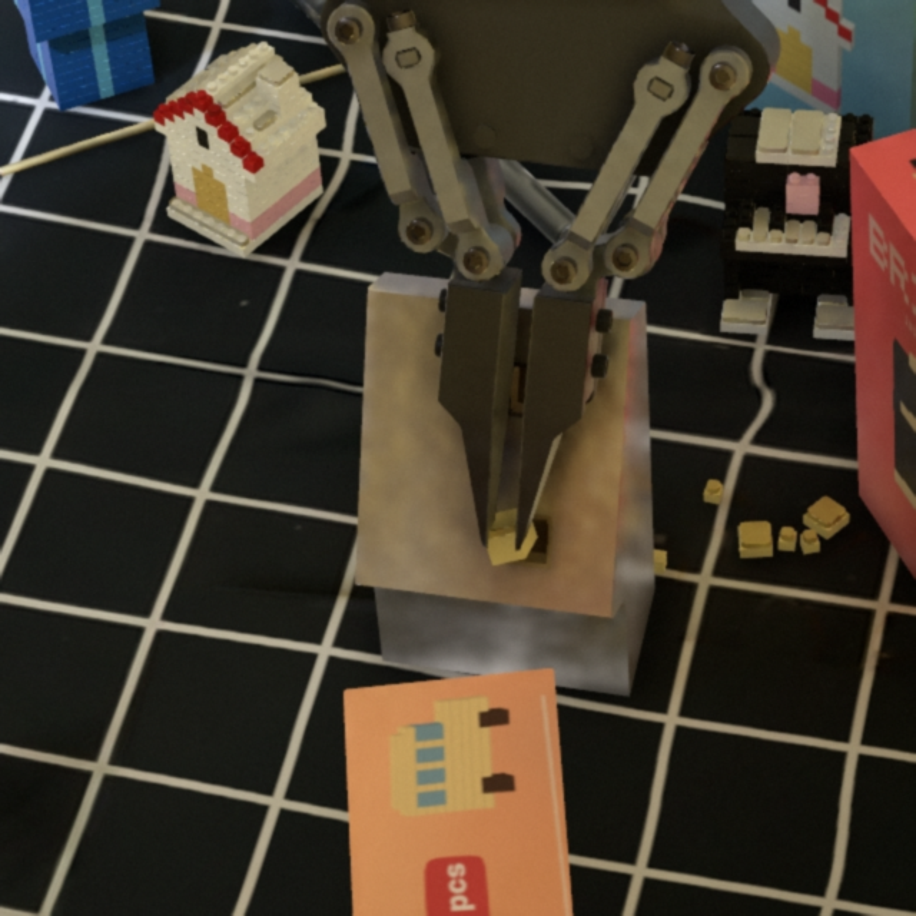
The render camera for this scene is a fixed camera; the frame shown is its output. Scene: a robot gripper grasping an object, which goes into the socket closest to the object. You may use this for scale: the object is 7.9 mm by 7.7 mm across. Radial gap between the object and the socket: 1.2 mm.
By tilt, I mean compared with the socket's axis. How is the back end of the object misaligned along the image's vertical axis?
Tilted down
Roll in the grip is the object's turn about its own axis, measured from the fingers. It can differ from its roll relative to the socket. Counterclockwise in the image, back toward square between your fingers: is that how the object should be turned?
No
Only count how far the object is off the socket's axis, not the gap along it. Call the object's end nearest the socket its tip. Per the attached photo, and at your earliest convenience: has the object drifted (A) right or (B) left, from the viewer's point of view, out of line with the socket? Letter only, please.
B
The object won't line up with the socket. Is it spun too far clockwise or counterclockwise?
It's spun 21° too far counterclockwise.
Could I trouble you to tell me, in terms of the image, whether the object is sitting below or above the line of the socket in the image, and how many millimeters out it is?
Above, 4 mm
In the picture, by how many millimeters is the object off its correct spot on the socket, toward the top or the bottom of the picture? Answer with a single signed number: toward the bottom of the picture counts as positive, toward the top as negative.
-4 mm
